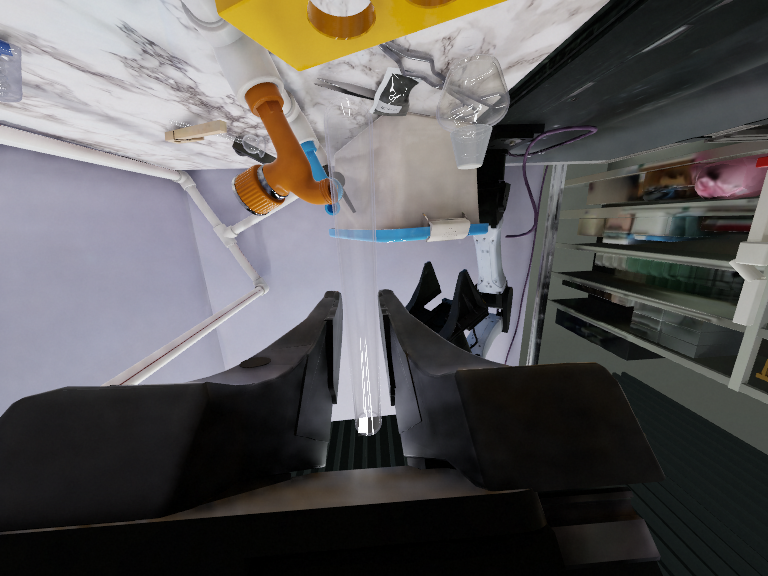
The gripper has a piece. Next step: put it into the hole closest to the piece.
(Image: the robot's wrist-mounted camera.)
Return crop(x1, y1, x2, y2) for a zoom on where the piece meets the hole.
crop(100, 0, 500, 400)
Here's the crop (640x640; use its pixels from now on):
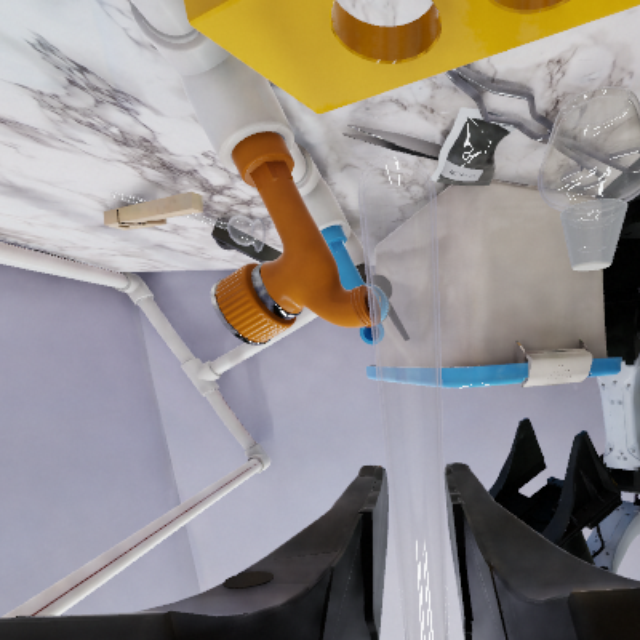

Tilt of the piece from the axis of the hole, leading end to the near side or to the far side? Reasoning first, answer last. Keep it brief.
If it were straight, the piece would be seen about 68° from end-on
It's seen about 82° from end-on
Its rear end leans 82 - 68 = 14° to the far side, so its leading end points to the near side
=> near side

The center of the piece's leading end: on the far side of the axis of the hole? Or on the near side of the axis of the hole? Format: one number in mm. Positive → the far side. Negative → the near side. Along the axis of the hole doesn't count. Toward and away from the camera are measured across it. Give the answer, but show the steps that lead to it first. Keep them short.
Leading end at (394, 151), hole at (386, 26)
Gap along the axis ≈ 18.3 mm
Pushed straight in, it lands at (388, 60)
Its miss has a component of 34.0 px to the far side
Scale that way ≈ 3.27 px/mm
Offset = 34.0 / 3.27 = 10.4 mm
=> 10.4

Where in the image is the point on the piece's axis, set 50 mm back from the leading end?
(408, 357)

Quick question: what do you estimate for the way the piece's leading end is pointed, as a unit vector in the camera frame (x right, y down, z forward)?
[-0.01, -0.88, -0.48]

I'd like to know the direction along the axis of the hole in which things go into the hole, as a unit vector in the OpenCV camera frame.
[-0.04, -0.97, -0.24]

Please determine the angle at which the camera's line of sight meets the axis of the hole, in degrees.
58°
